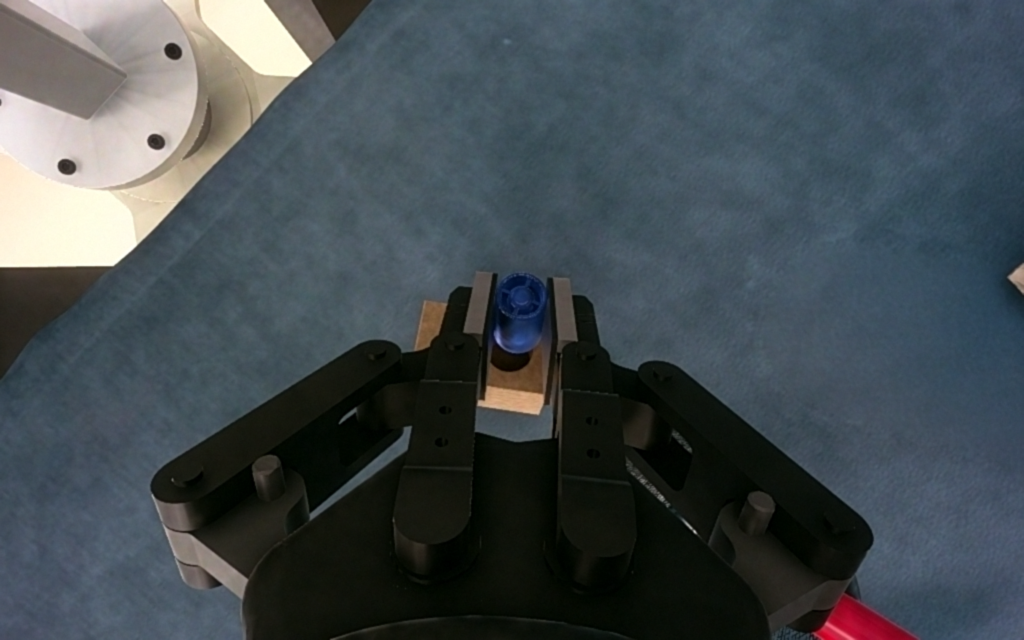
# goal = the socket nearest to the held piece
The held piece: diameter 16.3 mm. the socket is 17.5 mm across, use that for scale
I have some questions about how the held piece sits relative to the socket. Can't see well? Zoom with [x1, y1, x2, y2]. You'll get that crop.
[460, 270, 590, 400]
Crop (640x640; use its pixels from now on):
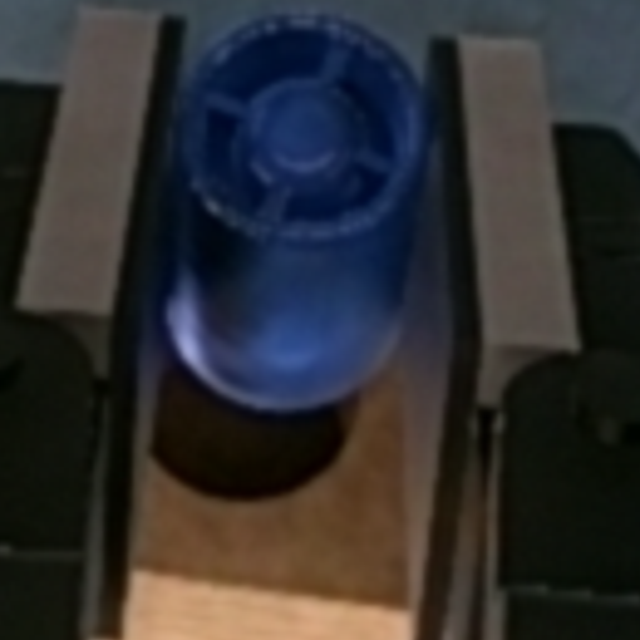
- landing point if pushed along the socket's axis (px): (275, 370)
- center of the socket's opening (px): (243, 387)
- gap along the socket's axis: 17.3 mm
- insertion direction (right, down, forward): [-0.03, 0.33, 0.94]
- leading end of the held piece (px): (285, 299)
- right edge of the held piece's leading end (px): (402, 312)
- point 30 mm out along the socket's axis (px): (256, 257)
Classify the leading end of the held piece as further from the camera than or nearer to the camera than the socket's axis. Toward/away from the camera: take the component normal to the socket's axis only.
further
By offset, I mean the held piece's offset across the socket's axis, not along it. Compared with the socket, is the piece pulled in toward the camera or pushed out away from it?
Pushed out
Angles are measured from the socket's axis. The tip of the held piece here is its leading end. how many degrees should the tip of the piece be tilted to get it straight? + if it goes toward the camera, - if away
-2°
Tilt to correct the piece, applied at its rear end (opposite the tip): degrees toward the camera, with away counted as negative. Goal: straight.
2°
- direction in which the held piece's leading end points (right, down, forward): [-0.03, 0.36, 0.93]
